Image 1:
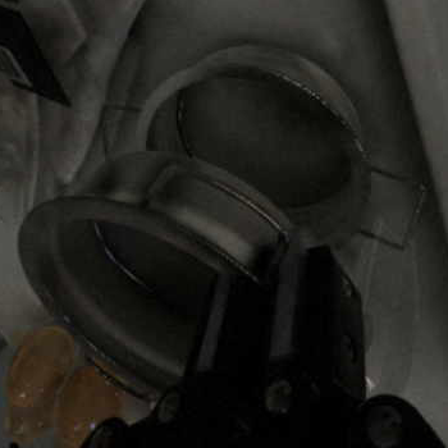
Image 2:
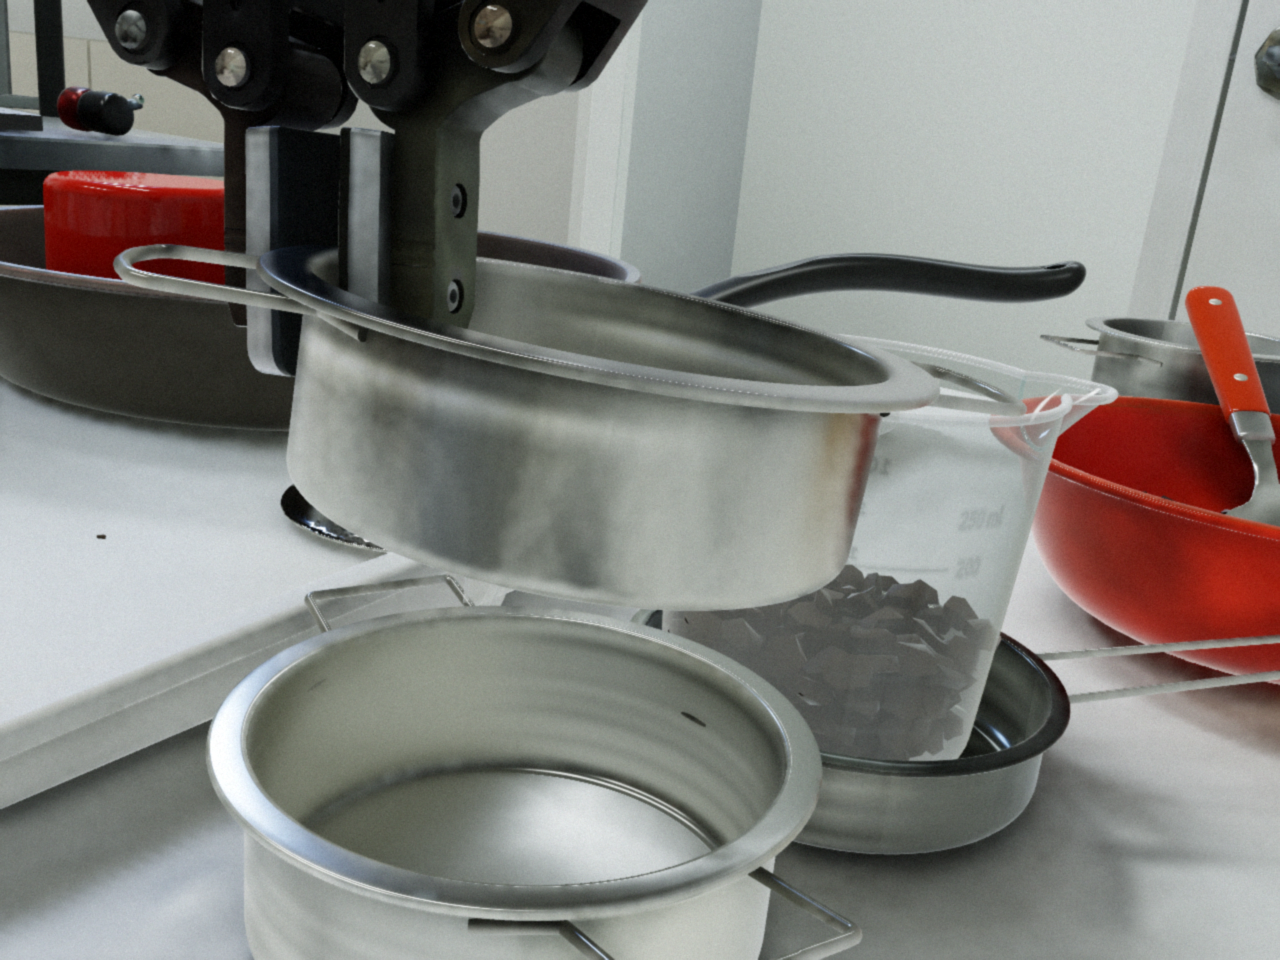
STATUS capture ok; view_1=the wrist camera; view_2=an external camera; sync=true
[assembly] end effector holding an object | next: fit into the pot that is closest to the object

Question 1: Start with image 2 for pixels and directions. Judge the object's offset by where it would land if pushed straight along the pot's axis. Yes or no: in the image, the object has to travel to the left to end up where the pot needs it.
Yes
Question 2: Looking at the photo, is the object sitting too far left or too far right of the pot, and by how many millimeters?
Too far right, 4.8 mm
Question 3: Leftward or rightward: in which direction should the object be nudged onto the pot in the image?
Leftward
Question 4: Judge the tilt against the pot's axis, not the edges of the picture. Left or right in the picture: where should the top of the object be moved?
Left
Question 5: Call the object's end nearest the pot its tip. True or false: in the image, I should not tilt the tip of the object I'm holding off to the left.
True
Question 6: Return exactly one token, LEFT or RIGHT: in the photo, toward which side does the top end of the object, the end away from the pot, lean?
RIGHT
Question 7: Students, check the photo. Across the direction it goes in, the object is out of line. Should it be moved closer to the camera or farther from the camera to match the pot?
Farther
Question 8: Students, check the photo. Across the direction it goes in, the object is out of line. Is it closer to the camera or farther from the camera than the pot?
Closer
